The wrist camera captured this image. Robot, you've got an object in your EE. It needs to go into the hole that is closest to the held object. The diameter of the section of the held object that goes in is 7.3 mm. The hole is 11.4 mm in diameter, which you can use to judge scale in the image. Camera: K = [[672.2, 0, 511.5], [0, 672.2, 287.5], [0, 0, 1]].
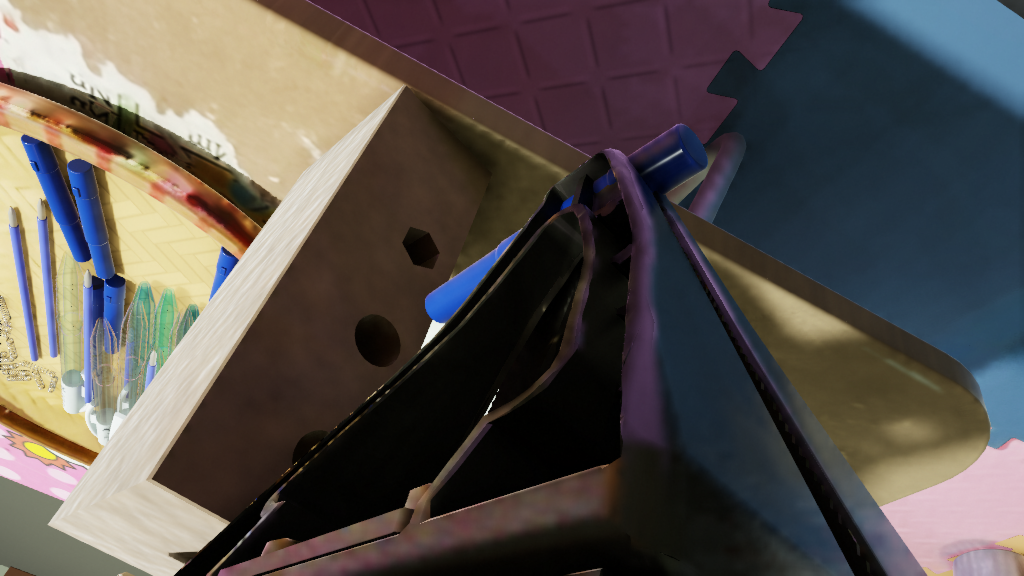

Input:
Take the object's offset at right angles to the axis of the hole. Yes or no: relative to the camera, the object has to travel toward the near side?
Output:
No
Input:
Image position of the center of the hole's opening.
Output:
(378, 340)
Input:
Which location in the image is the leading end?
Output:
(437, 308)
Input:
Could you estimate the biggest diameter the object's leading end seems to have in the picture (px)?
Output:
34 px
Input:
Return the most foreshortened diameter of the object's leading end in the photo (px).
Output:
24 px
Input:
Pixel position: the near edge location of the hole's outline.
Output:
(358, 350)
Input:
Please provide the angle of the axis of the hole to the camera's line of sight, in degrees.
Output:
40°
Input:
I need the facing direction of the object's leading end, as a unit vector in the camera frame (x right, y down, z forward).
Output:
[-0.68, 0.41, 0.61]
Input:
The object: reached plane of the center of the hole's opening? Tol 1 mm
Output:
No
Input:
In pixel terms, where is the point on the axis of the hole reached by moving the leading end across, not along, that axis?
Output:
(443, 307)
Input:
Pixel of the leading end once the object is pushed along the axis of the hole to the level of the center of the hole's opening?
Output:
(372, 342)
